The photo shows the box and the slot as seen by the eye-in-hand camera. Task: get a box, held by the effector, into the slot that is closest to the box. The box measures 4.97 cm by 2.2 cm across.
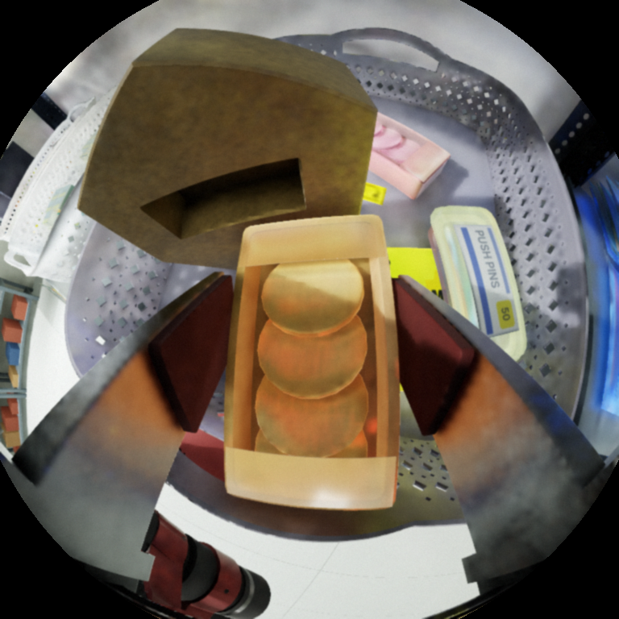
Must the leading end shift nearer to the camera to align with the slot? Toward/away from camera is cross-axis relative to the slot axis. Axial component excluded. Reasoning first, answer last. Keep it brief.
Leading end at x=314, y=235, slot at x=224, y=204
Gap along the axis ≈ 7.2 mm
Pushed straight in, it lands at x=311, y=220
Its miss has a component of 25.1 px further from the camera
Scale that way ≈ 1.57 px/mm
Offset = 25.1 / 1.57 = 16.0 mm
So: Yes
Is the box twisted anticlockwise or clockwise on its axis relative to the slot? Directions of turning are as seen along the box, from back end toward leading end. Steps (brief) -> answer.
Across its leading end, its midline runs from x=255, y=241 to x=377, y=232
Matched to the slot, that would run from x=254, y=239 to x=376, y=234
So it's rolled about 4° anticlockwise
So: Anticlockwise
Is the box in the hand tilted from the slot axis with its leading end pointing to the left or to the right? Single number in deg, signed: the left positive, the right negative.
-9
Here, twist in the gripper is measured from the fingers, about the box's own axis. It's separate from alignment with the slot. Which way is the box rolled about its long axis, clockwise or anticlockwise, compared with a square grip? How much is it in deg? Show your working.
Across its leading end, its midline runs from x=255, y=241 to x=377, y=232
Square in the fingers, that would run from x=252, y=235 to x=375, y=238
So it's rolled about 10° anticlockwise
So: Anticlockwise, 10 degrees
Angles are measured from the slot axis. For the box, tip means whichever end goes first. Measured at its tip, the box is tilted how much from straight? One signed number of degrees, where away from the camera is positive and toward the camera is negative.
+7°
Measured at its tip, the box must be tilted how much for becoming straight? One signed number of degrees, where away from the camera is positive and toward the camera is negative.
-7°
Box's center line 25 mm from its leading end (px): x=314, y=295
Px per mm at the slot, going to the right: 2.9
